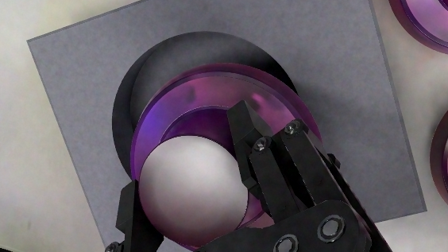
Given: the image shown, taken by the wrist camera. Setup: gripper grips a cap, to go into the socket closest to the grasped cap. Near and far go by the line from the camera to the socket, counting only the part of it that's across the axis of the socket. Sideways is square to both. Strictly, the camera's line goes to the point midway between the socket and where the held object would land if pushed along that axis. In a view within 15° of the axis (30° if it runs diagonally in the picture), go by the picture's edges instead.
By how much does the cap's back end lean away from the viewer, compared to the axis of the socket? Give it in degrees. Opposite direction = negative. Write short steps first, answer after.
If it were straight, the cap would be seen about 19° from end-on
It's seen about 17° from end-on
Its back end leans 19 - 17 = 2° toward the viewer, so its leading end points away from the viewer
Answer: -2

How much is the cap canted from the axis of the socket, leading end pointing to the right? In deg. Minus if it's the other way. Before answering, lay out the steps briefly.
Leading end at (223, 161)
30 mm back along its center line: (204, 179)
If it were straight, that would be at (215, 188)
The difference has a component of 13.5 px to the left
At about 2.91 px/mm, that's 13.5 / 2.91 = 4.6 mm
Its back end leans asin(4.6 / 30) = 9° that way, so its leading end points to the right
Answer: 9

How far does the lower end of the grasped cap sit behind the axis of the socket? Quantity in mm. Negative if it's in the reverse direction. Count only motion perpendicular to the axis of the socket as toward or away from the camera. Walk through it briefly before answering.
Leading end at (223, 161), socket at (205, 129)
Gap along the axis ≈ 6.5 mm
Pushed straight in, it lands at (225, 156)
Its miss has a component of 17.5 px away from the viewer
Scale that way ≈ 2.3 px/mm
Offset = 17.5 / 2.3 = 7.6 mm
Answer: 7.6
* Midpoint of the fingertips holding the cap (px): (194, 163)
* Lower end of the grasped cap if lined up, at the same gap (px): (203, 133)
